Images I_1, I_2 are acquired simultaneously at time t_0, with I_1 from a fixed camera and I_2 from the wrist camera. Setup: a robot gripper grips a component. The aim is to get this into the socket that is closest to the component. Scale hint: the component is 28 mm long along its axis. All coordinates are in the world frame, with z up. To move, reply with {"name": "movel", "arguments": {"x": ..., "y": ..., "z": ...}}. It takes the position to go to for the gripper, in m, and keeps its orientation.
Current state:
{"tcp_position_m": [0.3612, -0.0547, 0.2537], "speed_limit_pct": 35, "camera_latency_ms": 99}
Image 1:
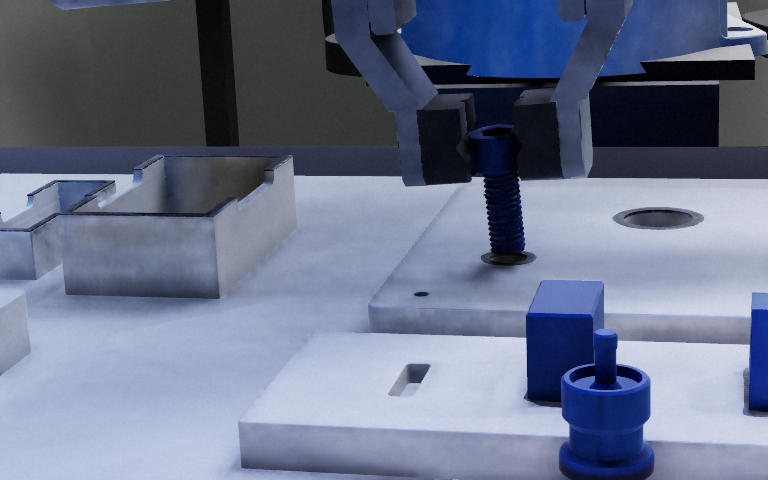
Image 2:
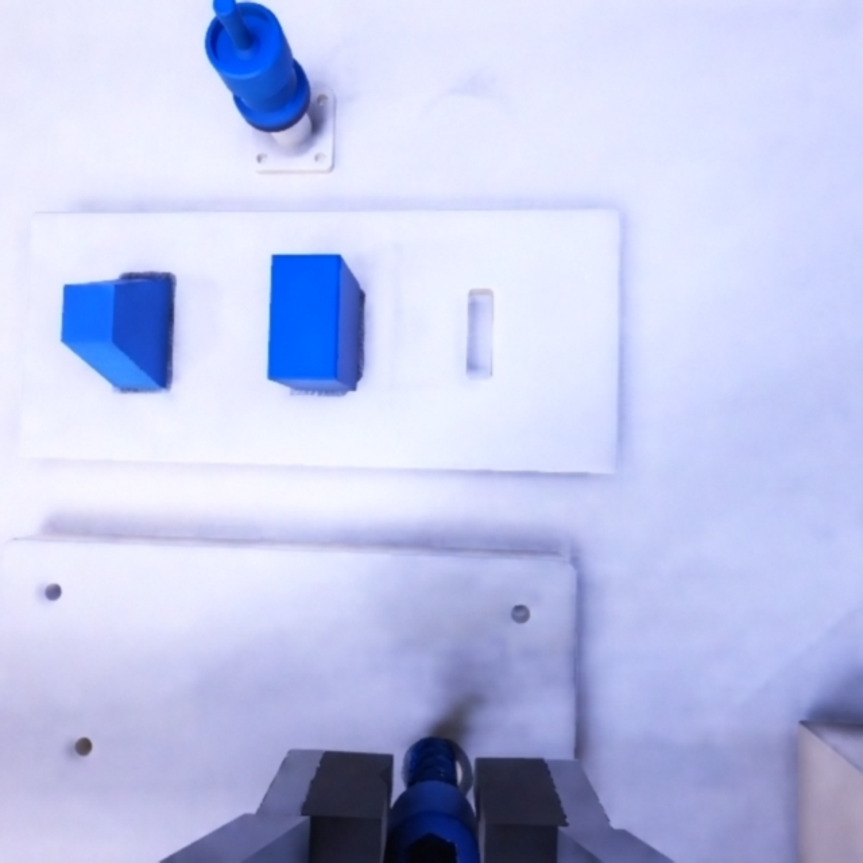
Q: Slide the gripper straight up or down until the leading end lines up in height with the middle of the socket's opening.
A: {"name": "movel", "arguments": {"x": 0.3612, "y": -0.0547, "z": 0.2507}}
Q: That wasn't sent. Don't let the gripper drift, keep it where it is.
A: {"name": "movel", "arguments": {"x": 0.3612, "y": -0.0547, "z": 0.2537}}
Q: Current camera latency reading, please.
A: 99 ms
